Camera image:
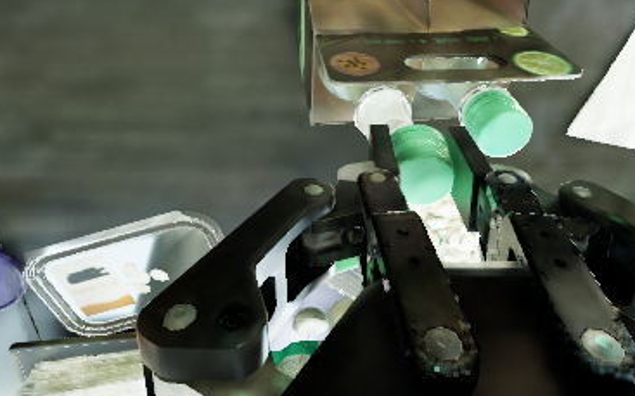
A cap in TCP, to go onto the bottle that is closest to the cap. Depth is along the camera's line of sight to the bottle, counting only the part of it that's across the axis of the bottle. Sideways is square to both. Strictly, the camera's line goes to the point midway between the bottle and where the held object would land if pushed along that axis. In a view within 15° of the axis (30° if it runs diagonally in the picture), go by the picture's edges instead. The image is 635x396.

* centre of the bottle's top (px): x=392, y=136
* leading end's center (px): x=414, y=149
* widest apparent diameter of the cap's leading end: 63 px
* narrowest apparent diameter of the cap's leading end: 48 px
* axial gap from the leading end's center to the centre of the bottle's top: 12.0 mm
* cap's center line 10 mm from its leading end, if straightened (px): x=422, y=166
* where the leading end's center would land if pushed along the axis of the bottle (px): x=405, y=131
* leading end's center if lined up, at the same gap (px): x=400, y=154
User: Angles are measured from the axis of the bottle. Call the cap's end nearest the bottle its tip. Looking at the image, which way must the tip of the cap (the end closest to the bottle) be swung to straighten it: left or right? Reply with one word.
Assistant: left
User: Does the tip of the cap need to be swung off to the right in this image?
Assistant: No.
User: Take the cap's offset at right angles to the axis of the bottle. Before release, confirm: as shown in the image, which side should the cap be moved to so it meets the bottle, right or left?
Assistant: Left
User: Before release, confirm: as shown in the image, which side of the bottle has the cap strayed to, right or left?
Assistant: Right
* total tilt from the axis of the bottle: 10°
